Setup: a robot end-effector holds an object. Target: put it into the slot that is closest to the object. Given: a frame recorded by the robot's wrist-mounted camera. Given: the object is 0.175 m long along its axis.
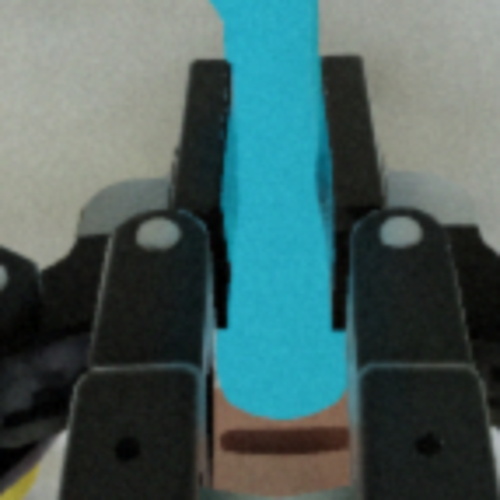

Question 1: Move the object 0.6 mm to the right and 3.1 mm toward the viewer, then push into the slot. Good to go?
Not yet. Tilt the object's rear end 14° away from the viewer, pivoting on its leading end. Then make that move, and guide it straight in.
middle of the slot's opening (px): (288, 441)
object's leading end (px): (285, 410)
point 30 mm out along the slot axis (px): (285, 309)
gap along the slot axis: 4.7 mm
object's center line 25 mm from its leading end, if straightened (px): (281, 301)
